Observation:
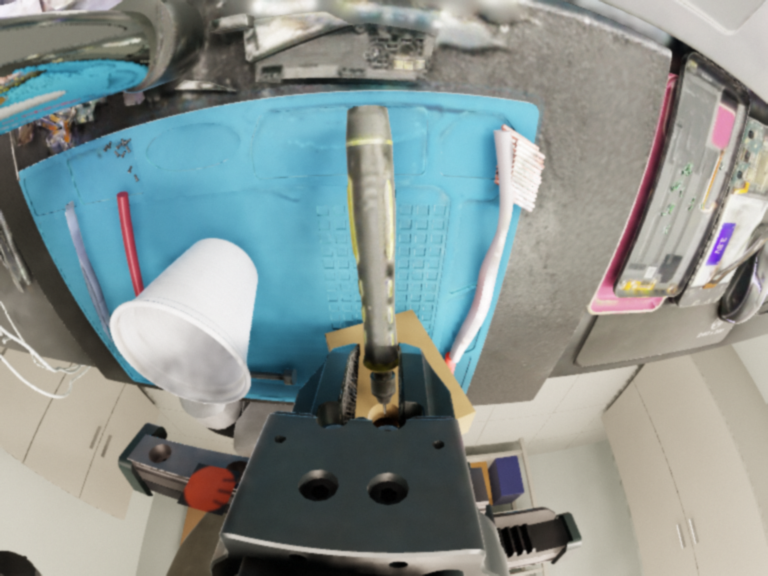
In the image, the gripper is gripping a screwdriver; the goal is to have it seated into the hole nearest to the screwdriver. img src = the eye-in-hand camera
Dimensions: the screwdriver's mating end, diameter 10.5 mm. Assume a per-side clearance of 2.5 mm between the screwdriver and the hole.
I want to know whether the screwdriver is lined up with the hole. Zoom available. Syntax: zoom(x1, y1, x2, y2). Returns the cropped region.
zoom(310, 330, 450, 470)
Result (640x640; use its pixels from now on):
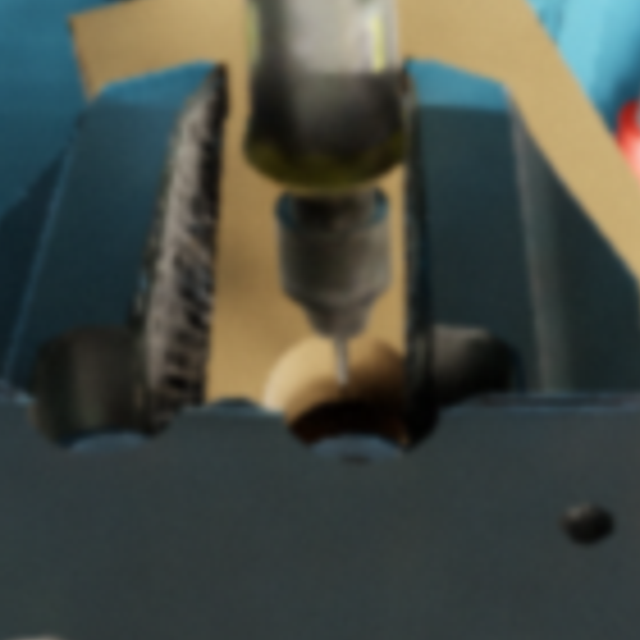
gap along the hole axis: 3.6 mm
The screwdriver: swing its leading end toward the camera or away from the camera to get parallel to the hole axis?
away
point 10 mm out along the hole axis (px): (340, 350)
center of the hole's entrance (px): (342, 398)
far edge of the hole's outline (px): (339, 331)
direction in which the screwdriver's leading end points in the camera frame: [0.05, 0.95, 0.31]
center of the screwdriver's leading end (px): (343, 382)
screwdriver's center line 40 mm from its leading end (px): (320, 19)
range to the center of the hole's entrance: 15.4 cm
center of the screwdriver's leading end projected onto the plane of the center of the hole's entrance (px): (344, 399)
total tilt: 22.2°
